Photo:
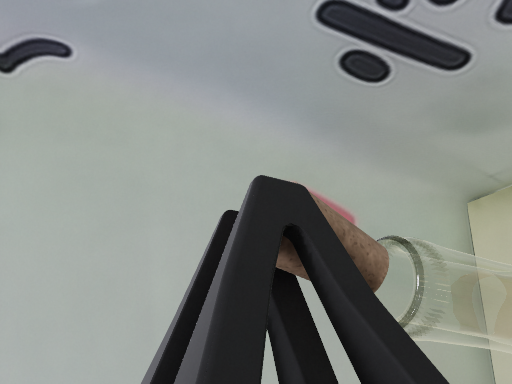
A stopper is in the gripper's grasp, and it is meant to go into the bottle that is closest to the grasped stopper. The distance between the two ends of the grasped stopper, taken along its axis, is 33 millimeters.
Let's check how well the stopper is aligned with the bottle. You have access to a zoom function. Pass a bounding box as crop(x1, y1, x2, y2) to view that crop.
crop(310, 214, 480, 384)
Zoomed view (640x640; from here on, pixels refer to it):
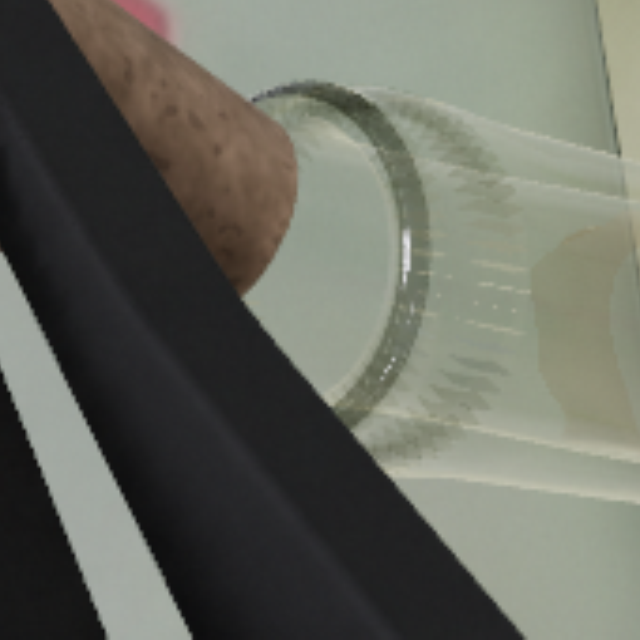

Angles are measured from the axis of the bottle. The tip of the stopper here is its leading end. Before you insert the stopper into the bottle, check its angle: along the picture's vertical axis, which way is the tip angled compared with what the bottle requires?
Down

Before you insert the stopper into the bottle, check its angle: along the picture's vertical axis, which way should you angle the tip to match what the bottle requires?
Up

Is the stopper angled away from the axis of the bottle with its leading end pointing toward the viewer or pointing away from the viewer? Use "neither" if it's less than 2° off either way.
Toward

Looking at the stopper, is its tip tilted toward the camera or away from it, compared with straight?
toward

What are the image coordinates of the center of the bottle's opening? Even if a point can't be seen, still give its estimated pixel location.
(274, 258)

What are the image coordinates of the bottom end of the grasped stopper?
(227, 224)

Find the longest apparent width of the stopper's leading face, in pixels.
228 px

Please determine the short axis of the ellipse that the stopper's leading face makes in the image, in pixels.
120 px

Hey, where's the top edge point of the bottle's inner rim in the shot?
(296, 113)

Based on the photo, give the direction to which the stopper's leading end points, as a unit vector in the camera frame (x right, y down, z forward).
[0.84, 0.48, 0.25]

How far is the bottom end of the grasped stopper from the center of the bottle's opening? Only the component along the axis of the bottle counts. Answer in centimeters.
0.51 cm

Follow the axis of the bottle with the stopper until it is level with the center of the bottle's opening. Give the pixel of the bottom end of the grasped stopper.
(279, 234)

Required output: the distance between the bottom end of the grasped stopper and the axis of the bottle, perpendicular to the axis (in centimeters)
0.18 cm
